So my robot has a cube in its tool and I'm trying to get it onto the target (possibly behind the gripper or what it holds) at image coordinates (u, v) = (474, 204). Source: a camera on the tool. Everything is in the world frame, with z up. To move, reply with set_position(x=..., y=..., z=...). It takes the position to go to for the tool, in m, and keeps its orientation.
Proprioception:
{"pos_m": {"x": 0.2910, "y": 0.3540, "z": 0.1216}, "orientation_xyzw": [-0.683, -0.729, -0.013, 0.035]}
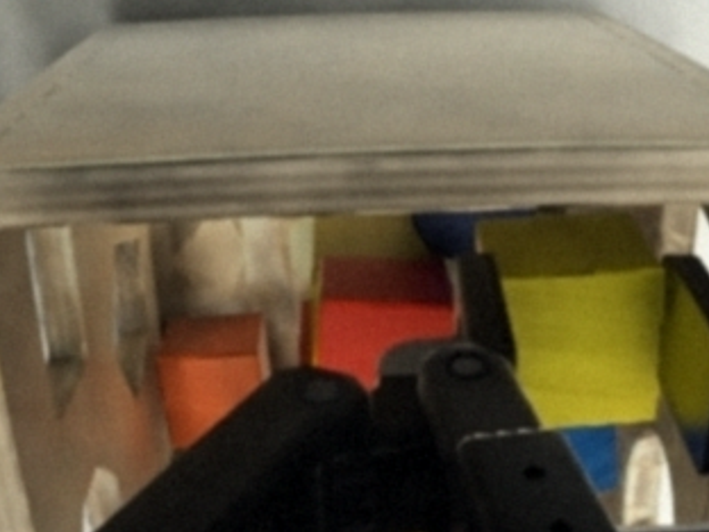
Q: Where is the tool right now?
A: {"x": 0.2910, "y": 0.3540, "z": 0.1216}
